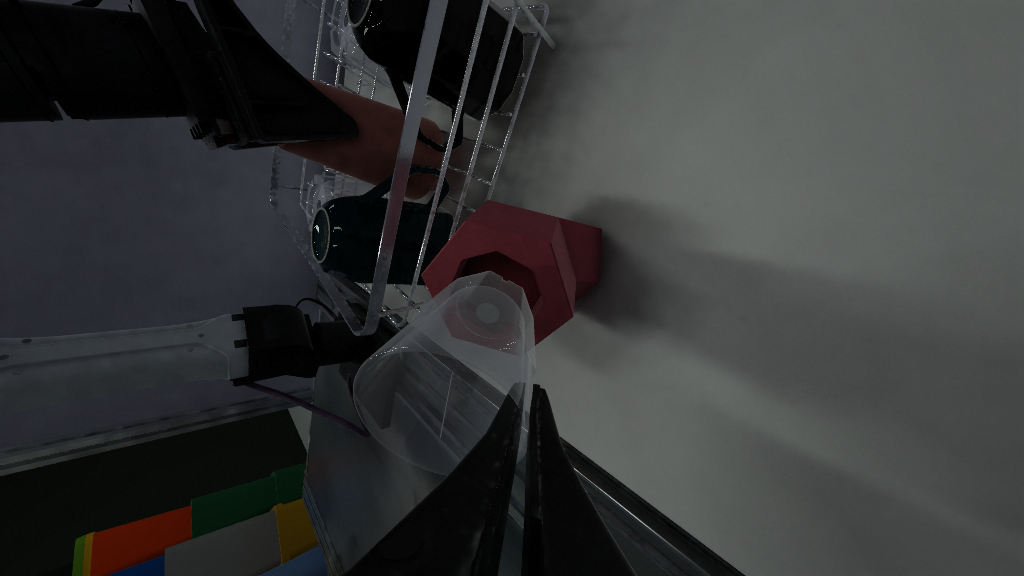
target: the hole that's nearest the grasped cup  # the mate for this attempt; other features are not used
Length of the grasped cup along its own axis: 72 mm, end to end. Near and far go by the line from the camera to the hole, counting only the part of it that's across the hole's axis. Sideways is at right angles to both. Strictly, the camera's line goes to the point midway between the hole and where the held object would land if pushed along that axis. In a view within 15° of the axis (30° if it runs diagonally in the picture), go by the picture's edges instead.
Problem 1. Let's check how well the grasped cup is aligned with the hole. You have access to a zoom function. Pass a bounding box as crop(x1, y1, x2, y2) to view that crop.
crop(350, 180, 640, 470)
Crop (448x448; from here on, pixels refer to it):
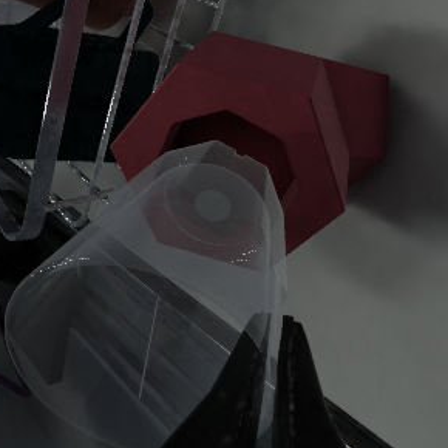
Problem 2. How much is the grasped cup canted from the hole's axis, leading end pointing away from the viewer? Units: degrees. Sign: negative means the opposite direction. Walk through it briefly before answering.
If it were straight, the grasped cup would be seen about 37° from end-on
It's seen about 36° from end-on
Its back end leans 37 - 36 = 1° toward the viewer, so its leading end points away from the viewer
Answer: 1
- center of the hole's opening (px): (224, 178)
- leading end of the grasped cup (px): (214, 201)
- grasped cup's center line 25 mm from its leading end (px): (195, 245)
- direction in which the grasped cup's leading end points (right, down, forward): [0.18, -0.47, 0.86]
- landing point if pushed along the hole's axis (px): (225, 180)
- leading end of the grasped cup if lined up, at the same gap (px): (213, 200)
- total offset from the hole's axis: 0.6 mm
